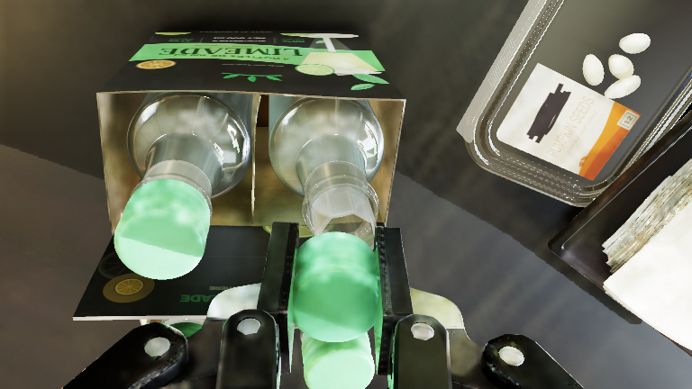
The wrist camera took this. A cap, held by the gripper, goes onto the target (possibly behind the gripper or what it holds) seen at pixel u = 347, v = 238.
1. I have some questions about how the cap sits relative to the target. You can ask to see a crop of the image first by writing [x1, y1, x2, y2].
[240, 180, 410, 350]
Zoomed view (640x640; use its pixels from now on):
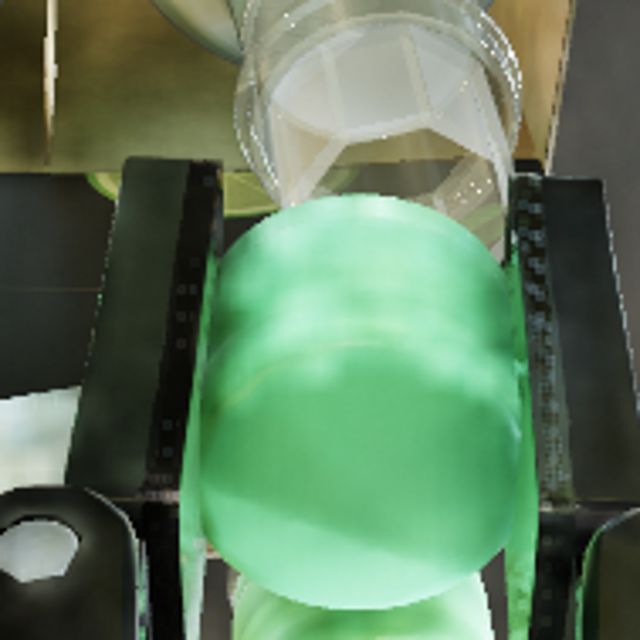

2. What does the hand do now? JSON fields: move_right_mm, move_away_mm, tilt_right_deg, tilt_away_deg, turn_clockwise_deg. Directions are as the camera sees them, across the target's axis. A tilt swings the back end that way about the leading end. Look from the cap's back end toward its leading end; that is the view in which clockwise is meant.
{"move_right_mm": 5.4, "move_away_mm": -3.3, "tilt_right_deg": 6, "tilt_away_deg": 2, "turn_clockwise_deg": 0}
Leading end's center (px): (358, 328)
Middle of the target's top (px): (404, 218)
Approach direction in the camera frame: [-0.12, -0.48, 0.87]
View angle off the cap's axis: 36°
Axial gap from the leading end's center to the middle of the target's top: 8.8 mm
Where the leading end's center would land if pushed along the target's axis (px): (346, 263)
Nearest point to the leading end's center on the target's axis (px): (418, 281)
